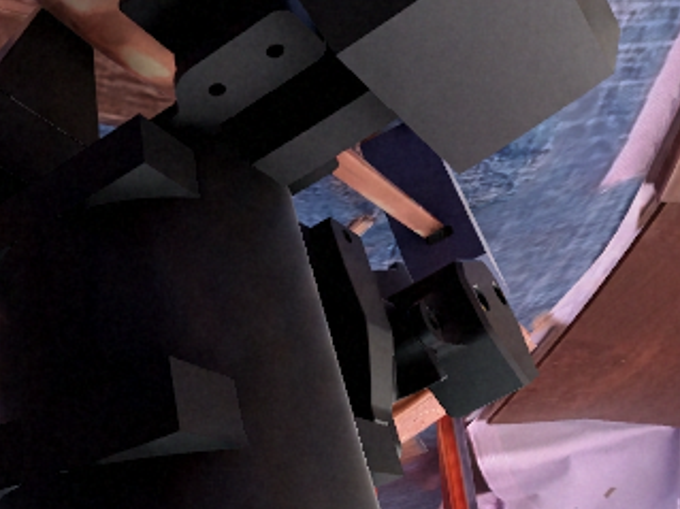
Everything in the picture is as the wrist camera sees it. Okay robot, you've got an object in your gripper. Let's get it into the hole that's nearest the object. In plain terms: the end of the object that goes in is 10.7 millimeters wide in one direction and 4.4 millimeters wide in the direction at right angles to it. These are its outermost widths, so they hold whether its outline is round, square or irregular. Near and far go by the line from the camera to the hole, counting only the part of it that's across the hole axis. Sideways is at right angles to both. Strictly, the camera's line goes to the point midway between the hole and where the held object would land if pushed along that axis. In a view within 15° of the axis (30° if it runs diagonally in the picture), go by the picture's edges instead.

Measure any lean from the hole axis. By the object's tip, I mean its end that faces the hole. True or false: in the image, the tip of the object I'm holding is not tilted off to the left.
True

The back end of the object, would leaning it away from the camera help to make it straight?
Yes

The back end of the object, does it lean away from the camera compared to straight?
No

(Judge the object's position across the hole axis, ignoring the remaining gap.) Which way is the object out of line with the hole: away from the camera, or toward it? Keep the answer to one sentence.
It is out of line away from the camera.
